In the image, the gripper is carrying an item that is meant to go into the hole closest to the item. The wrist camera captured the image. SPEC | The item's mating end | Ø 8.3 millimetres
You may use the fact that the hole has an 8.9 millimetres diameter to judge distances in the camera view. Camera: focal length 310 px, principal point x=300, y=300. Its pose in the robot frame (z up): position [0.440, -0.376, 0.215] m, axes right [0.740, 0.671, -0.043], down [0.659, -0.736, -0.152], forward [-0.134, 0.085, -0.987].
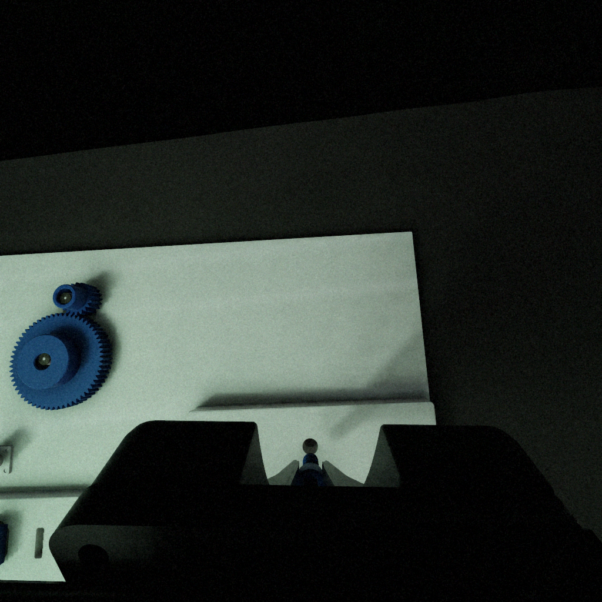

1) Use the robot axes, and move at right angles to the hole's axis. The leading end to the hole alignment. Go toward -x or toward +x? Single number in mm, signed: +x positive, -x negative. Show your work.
Move to the right ≈ -0.4 mm, along [0.77, 0.64, 0.00]
Move away from the viewer ≈ -2.1 mm, along [0.64, -0.77, 0.00]
x: -0.4 × 0.77 + -2.1 × 0.64 = -1.7 mm
So: -1.7

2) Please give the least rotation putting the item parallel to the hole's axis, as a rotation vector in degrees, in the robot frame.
[0, 0, 0]

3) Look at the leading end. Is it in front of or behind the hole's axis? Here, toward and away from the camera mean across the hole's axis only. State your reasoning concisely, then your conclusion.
Leading end at x=310, y=460, hole at x=310, y=446
Gap along the axis ≈ 17.6 mm
Pushed straight in, it lands at x=310, y=450
Its miss has a component of 3.7 px away from the viewer
Scale that way ≈ 1.79 px/mm
Offset = 3.7 / 1.79 = 2.1 mm
So: behind

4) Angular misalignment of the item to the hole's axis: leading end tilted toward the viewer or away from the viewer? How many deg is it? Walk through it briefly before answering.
Leading end at x=310, y=460
20 mm back along its center line: x=310, y=476
If it were straight, that would be at x=310, y=475
The difference has a component of 0.1 px away from the viewer
At about 2.27 px/mm, that's 0.1 / 2.27 = 0.0 mm
Its tail end leans asin(0.0 / 20) = 0° that way
So: 0°

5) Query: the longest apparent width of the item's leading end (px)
17 px

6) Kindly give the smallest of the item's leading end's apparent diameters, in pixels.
15 px

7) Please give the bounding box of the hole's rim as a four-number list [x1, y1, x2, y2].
[302, 438, 317, 454]

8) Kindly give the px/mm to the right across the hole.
1.7

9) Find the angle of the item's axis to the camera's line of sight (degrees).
19°

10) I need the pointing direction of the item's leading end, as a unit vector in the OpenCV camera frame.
[0.04, 0.15, 0.99]
